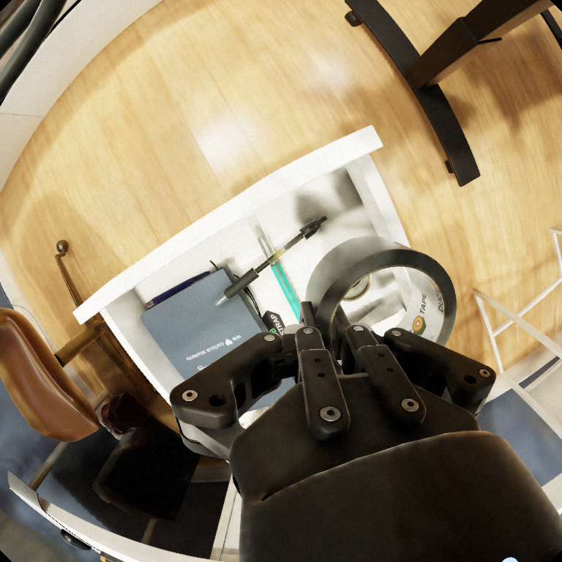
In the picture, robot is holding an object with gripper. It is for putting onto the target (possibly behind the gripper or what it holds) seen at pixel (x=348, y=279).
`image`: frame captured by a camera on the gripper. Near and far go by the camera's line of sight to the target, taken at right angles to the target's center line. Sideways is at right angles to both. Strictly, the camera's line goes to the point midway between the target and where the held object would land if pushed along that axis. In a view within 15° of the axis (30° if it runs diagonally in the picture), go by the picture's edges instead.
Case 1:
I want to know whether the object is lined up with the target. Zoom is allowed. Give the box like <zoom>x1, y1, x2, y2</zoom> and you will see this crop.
<zoom>290, 210, 460, 380</zoom>
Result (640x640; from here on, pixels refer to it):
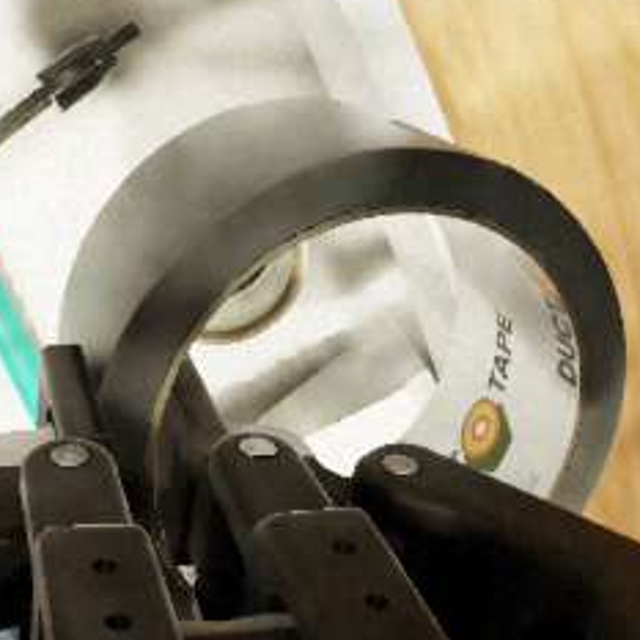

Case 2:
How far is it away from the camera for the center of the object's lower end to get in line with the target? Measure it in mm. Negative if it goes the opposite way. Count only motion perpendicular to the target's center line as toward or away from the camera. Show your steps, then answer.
Leading end at (291, 332), target at (220, 261)
Gap along the axis ≈ 62.6 mm
Pushed straight on, it lands at (241, 237)
Its miss has a component of 12.6 px closer to the camera
Scale that way ≈ 3.56 px/mm
Offset = 12.6 / 3.56 = 3.5 mm
=> 3.5

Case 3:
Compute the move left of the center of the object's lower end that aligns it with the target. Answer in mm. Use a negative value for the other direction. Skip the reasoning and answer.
7.9

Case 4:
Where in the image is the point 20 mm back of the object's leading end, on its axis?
(324, 373)

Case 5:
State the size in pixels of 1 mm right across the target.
3.8

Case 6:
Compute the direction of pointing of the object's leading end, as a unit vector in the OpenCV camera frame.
[-0.02, -0.31, 0.95]

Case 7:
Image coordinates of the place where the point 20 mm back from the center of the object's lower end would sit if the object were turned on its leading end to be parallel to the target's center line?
(313, 375)
